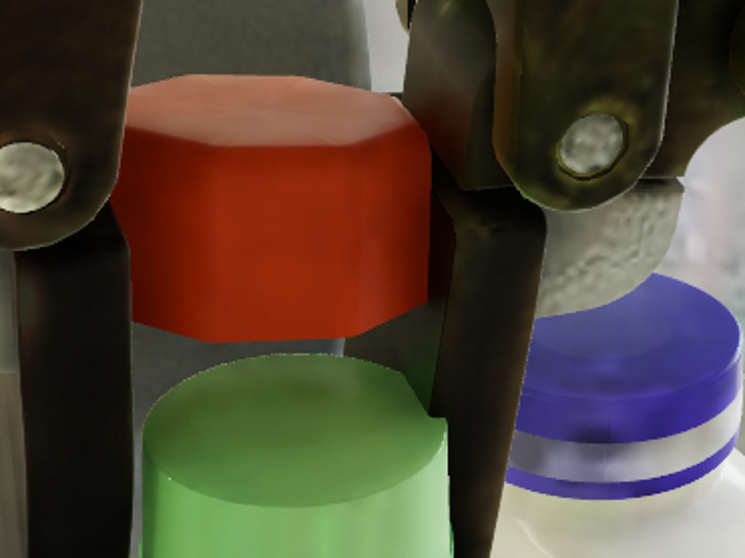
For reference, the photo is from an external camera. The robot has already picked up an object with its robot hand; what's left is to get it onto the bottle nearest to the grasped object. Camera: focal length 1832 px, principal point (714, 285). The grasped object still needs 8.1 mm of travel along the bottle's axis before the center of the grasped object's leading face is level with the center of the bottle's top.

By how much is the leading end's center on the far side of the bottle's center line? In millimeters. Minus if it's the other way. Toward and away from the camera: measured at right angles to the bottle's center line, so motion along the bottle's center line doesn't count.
6.6

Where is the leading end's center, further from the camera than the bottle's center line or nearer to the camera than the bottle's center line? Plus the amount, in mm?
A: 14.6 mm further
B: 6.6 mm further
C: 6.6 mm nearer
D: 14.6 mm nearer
B

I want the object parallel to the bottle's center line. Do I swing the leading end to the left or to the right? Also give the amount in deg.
right, 2 degrees

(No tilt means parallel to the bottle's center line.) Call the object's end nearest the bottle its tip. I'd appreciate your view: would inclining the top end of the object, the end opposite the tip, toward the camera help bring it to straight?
Yes
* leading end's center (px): (258, 285)
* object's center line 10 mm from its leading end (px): (259, 155)
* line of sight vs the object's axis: 71 degrees
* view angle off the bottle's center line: 59 degrees
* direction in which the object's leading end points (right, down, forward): [-0.08, 0.94, 0.32]
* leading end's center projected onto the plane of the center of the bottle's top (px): (261, 380)
